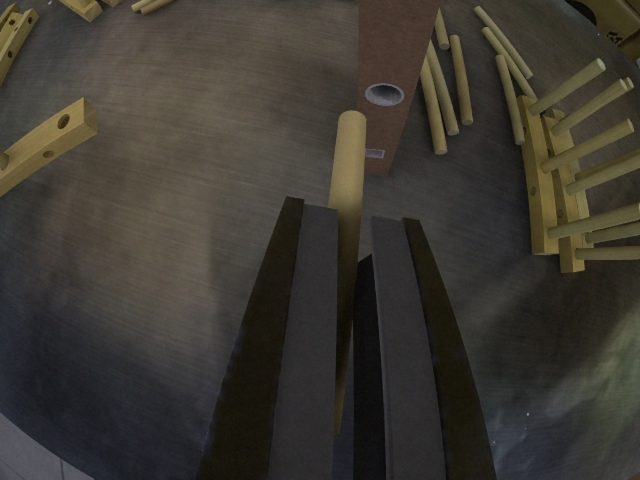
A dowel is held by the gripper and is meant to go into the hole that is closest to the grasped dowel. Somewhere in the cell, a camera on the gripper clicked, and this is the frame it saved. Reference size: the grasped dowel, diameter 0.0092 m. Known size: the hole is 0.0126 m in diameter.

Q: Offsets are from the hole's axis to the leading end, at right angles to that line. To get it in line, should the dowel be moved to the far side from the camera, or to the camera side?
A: To the far side from the camera, 7 mm.

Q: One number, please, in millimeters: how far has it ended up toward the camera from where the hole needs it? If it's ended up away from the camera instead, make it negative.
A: +7 mm

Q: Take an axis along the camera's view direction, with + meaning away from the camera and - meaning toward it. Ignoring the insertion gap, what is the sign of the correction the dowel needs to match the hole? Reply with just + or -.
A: +

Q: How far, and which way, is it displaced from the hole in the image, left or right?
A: 11 mm left

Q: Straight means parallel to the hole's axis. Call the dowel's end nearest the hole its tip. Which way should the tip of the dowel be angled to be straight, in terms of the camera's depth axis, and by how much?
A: Toward the camera, 14.1°
